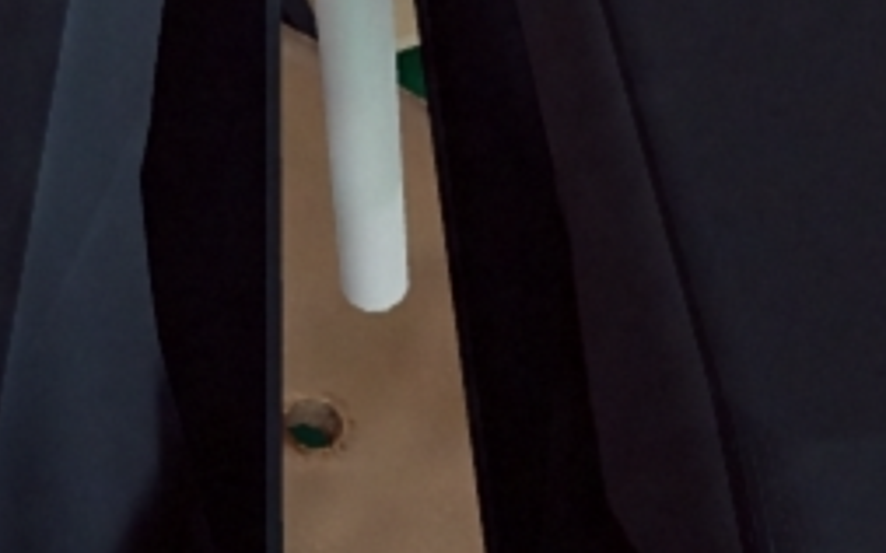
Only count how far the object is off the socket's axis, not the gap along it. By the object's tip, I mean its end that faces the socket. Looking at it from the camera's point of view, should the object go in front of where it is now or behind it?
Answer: behind
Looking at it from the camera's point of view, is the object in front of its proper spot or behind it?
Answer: front
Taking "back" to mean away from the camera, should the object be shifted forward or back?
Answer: back
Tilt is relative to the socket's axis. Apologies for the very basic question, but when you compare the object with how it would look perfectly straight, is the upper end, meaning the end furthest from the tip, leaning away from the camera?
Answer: No
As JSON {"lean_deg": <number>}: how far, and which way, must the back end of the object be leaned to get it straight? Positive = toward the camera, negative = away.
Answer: {"lean_deg": -10}
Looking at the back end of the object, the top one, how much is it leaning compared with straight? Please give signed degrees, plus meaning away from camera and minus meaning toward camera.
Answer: -10°
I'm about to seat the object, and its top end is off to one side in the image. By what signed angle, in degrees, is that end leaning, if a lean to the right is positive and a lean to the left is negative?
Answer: -12°
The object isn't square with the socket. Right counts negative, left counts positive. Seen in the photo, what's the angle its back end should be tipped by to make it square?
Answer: -12°
